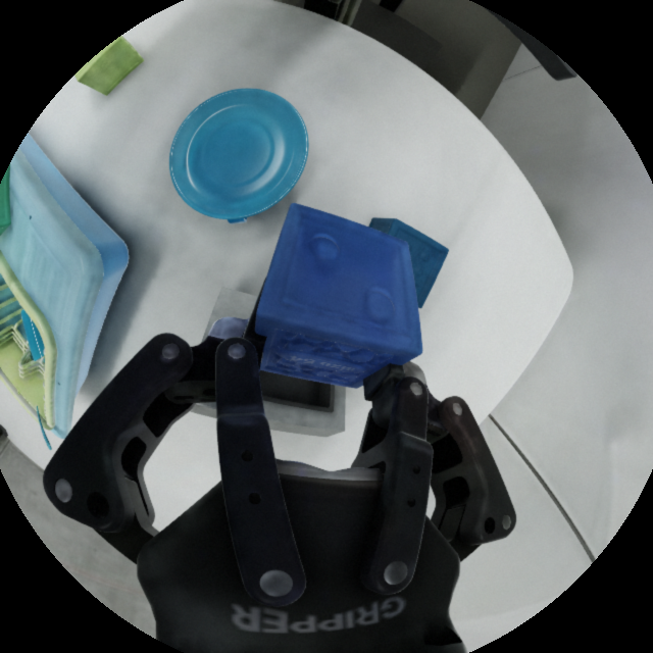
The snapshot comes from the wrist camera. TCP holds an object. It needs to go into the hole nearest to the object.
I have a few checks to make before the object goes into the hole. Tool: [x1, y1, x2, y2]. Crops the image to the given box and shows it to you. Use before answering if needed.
[190, 230, 430, 470]
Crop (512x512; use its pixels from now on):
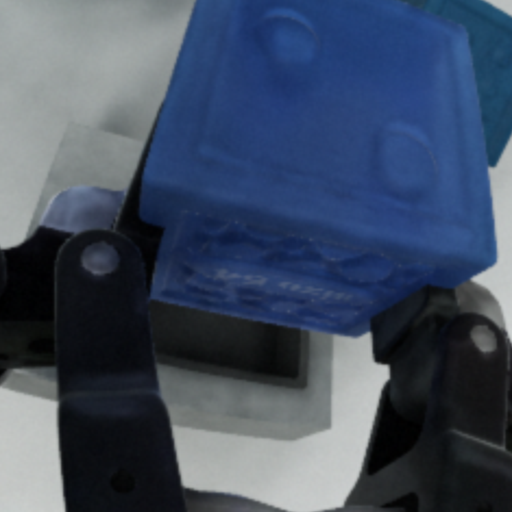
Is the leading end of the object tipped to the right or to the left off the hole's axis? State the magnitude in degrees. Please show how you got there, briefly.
Leading end at (262,215)
50 mm back along its center line: (341,89)
If it were straight, that would be at (361,73)
The difference has a component of 22.5 px to the left
At about 5.47 px/mm, that's 22.5 / 5.47 = 4.1 mm
Its rear end leans asin(4.1 / 50) = 5° that way, so its leading end points to the right
Final answer: Right, 5°
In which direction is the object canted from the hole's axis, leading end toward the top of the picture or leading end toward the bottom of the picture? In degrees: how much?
Up, 6°
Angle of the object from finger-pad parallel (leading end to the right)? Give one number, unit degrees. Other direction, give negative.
0
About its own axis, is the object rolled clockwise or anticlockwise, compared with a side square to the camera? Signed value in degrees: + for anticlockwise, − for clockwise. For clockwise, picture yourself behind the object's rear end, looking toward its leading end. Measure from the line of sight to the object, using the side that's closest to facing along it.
+22
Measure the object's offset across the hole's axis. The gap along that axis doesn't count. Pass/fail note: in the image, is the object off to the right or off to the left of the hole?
Off to the left
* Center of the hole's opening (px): (221,279)
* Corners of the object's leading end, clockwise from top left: (177,103), (364,151), (359,339), (130,298)
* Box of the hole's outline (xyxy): [117, 185, 304, 379]
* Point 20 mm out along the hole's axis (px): (240,251)
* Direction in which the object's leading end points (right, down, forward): [-0.31, 0.43, 0.85]
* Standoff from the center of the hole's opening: 40.4 mm
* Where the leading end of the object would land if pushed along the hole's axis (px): (217,280)
